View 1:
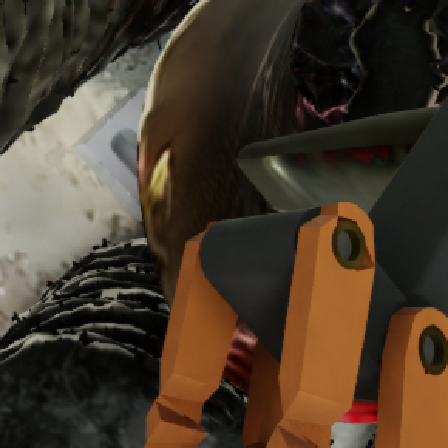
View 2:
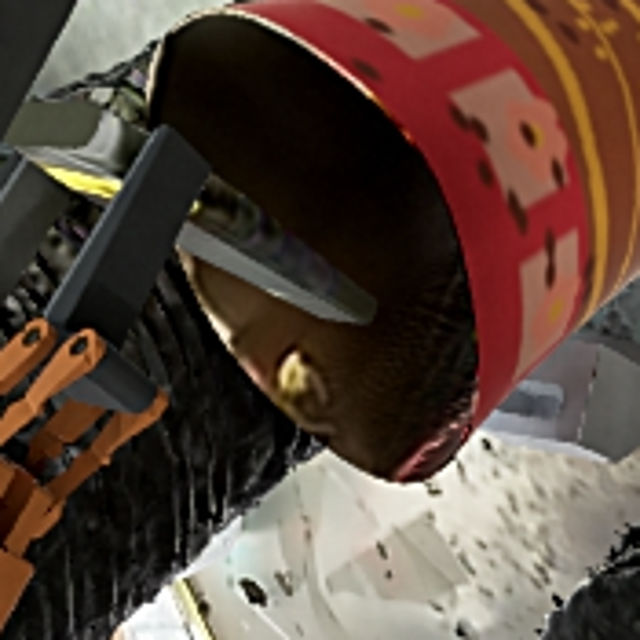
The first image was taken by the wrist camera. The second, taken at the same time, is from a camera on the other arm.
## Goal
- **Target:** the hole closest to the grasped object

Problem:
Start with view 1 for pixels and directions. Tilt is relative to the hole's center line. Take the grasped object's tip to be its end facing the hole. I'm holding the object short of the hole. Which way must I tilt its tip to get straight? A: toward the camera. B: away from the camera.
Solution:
B
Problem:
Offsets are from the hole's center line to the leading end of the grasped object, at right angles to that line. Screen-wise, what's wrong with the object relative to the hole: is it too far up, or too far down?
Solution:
It's too far down on the screen.
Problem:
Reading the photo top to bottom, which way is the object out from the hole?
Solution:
Toward the bottom
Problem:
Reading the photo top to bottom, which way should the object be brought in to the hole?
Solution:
Toward the top
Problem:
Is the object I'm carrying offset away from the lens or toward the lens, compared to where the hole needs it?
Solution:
It's offset away from the lens.
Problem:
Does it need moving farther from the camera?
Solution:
No.
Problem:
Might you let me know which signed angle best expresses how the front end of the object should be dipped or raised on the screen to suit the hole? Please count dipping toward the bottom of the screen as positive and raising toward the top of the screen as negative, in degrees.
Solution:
+2°
